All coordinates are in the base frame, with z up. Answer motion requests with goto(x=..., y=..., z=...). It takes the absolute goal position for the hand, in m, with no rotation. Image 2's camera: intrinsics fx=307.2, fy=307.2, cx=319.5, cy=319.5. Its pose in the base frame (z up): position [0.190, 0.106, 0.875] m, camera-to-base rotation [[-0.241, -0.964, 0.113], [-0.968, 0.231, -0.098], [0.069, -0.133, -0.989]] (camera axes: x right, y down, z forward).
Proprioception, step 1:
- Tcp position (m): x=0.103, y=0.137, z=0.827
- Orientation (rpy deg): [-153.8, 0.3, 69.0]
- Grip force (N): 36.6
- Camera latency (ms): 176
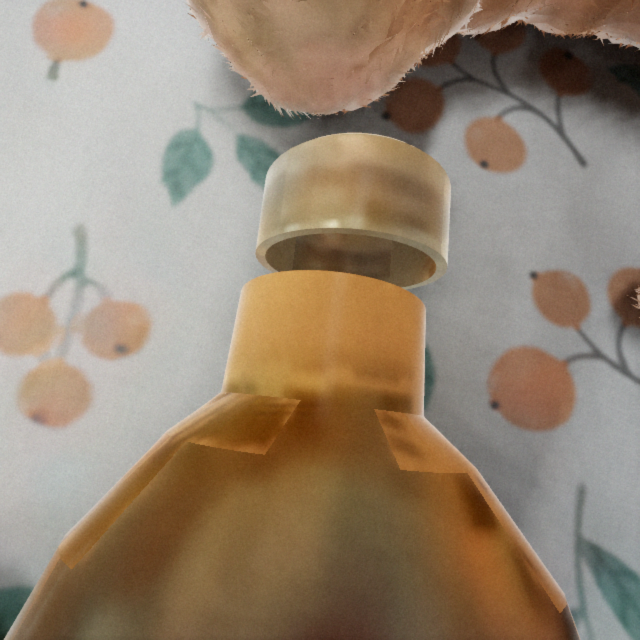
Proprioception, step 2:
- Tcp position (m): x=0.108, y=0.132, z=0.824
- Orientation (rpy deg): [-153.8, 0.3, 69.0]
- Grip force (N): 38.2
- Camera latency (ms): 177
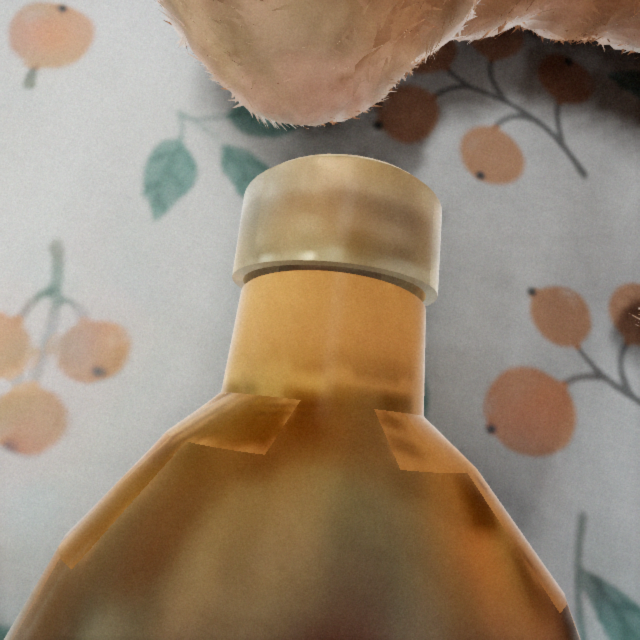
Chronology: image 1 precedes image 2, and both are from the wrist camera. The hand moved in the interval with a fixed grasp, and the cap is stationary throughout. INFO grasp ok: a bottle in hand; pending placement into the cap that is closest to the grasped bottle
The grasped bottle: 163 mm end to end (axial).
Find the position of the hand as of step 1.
x=0.103, y=0.137, z=0.827
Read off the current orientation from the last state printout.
[-153.8, 0.3, 69.0]
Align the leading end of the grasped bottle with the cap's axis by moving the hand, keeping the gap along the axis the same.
goto(x=0.108, y=0.132, z=0.822)
